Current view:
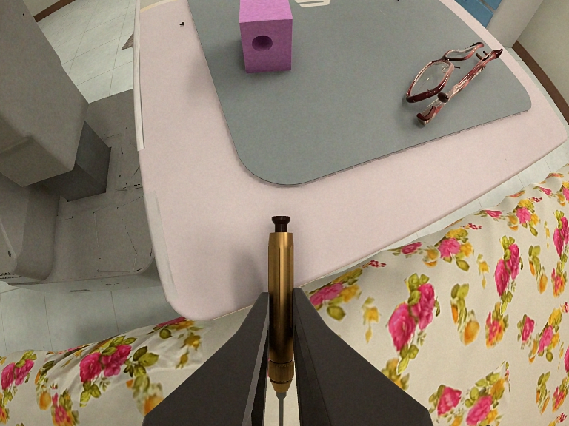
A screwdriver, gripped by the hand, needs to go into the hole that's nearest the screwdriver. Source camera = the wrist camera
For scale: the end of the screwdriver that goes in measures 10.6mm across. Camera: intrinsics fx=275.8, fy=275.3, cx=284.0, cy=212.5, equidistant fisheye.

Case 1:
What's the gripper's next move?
Swing the screwdriver's tail end 5 deg to the right and 12 deg toward the viewer, pivoting on its leading end. Move the screwdriver 2 mm to the left and 5 mm toward the viewer. Then push it straight in.
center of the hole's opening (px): (262, 43)
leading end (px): (281, 216)
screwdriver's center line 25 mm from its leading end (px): (281, 276)
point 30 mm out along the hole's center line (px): (264, 73)
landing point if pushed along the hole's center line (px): (266, 49)
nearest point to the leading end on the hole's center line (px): (274, 212)
